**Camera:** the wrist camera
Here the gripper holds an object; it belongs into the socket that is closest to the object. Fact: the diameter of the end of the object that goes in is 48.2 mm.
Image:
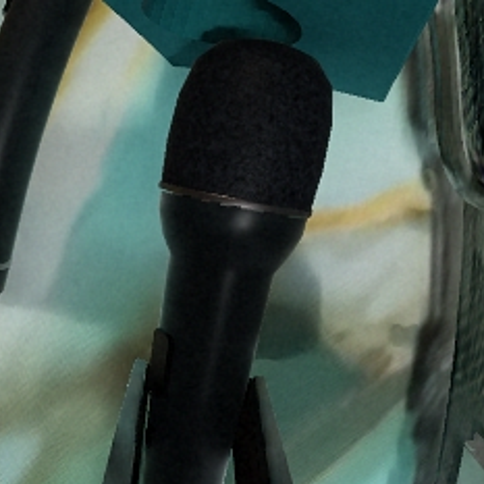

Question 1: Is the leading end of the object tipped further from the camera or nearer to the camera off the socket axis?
Nearer
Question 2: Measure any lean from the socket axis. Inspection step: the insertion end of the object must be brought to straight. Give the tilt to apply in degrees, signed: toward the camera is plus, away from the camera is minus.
-5°
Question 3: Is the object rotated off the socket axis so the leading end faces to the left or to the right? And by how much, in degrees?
0°
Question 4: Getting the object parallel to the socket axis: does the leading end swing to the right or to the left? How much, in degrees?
0°
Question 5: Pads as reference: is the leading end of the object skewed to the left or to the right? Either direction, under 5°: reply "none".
none
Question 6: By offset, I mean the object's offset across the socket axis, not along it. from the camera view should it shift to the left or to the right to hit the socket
to the left
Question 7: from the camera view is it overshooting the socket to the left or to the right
to the right
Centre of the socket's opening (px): (221, 20)
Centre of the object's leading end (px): (270, 46)
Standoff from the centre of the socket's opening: 5.6 mm
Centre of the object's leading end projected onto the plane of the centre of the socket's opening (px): (274, 31)
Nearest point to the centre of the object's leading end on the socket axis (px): (217, 35)
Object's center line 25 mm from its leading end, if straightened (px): (253, 118)
